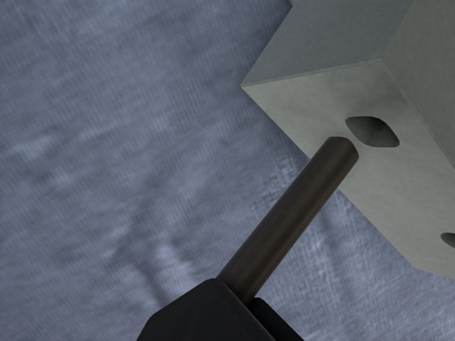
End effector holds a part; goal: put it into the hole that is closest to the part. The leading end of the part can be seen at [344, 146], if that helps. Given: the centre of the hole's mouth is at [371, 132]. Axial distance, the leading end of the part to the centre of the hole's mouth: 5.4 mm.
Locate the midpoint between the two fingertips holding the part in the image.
[208, 309]

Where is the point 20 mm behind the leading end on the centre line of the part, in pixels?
[285, 222]

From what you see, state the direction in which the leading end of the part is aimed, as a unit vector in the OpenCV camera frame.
[0.63, -0.71, 0.32]

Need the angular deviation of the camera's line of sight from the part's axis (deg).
59

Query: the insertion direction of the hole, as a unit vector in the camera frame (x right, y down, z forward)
[0.52, -0.81, 0.28]

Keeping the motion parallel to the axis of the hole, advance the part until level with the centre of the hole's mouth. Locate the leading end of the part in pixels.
[356, 124]

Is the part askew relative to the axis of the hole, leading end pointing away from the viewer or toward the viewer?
Away

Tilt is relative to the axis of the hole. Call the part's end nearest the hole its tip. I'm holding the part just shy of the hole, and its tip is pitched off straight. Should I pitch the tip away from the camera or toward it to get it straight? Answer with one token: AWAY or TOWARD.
TOWARD

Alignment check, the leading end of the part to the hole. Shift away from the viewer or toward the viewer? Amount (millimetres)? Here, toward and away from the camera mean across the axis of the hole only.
0.3 mm away

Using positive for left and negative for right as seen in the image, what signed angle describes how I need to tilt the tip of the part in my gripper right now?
8°

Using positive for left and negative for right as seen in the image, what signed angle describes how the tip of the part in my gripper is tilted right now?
-8°
